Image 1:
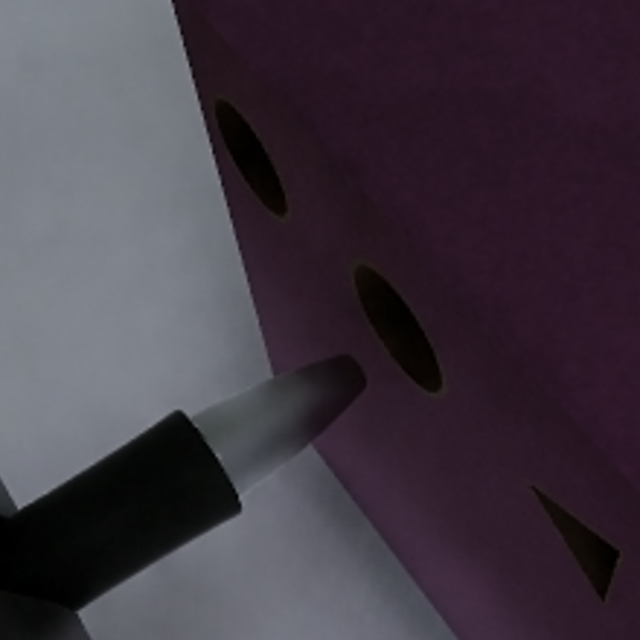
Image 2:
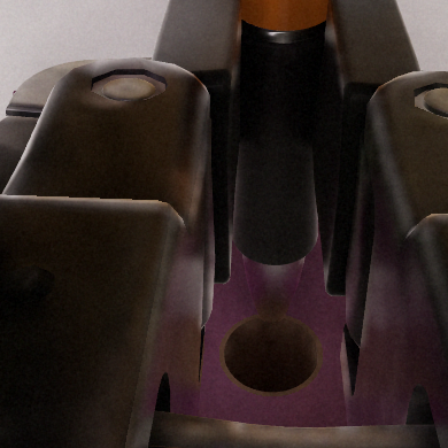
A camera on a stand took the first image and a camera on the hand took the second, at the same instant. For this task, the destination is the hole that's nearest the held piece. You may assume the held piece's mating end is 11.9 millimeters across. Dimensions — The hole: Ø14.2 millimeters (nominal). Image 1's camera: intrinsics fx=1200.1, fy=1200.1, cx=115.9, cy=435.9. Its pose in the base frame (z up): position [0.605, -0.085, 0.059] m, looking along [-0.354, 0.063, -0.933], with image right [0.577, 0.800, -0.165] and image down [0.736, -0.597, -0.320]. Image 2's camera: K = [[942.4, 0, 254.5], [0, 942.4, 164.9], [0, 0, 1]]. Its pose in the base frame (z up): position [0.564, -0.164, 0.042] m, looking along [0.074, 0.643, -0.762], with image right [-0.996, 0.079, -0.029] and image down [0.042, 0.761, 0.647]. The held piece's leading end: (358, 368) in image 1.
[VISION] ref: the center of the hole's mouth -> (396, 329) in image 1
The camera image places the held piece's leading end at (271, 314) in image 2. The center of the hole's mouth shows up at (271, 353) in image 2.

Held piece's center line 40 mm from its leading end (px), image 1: (8, 585)
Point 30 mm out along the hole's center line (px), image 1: (127, 496)
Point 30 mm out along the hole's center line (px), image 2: (276, 206)
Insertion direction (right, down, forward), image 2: [-0.01, 0.76, 0.65]
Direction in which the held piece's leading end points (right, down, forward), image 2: [-0.01, 0.76, 0.65]
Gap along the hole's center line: 4.3 mm
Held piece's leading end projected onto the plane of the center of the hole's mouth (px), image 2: (270, 333)
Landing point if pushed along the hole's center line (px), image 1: (395, 345)
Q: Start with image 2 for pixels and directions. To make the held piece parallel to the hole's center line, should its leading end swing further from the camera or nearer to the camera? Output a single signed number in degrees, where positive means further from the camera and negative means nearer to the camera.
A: 0
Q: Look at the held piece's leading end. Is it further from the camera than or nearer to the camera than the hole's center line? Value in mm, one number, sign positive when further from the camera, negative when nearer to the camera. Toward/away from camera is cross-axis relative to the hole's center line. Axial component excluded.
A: 3.8
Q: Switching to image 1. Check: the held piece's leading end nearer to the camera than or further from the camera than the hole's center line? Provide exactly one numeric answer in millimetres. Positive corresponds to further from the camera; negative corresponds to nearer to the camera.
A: 3.6
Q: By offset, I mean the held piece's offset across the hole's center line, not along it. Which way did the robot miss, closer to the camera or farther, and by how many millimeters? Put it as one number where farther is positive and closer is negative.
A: +3.6 mm
